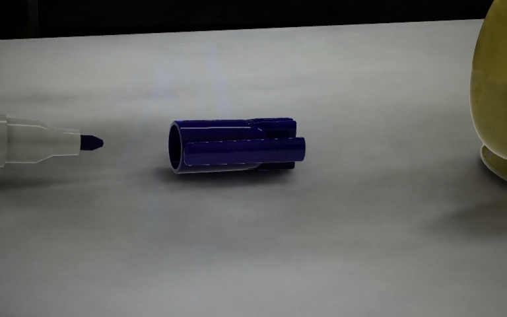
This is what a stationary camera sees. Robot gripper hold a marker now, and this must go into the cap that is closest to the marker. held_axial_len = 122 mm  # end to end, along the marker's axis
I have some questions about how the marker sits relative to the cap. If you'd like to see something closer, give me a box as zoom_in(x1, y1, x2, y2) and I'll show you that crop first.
zoom_in(0, 20, 240, 260)
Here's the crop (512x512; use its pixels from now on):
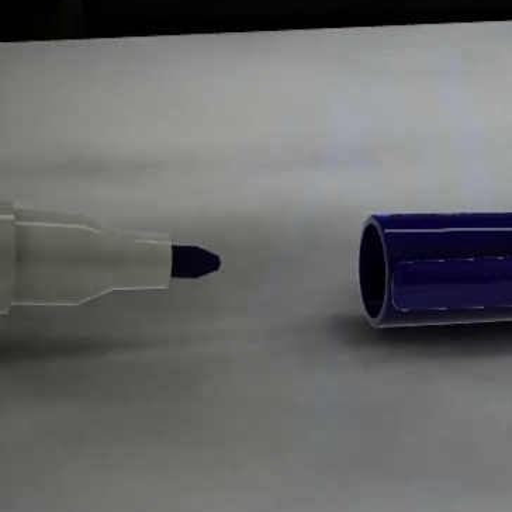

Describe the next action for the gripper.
Tilt the marker's tail end 4° down in the image, pivoting on its leading end. Then guide it straight in.

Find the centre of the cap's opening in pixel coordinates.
(372, 271)

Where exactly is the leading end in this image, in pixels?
(221, 263)

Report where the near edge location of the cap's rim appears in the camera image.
(385, 270)

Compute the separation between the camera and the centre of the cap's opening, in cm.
32.3 cm

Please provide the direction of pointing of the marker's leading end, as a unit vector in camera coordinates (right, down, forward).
[0.93, 0.03, 0.35]

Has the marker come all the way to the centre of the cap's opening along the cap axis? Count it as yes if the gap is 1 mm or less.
No

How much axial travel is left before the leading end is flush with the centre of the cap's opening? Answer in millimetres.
21.5 mm

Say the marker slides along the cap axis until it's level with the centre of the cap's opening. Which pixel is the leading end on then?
(373, 258)

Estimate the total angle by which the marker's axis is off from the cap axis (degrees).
4°
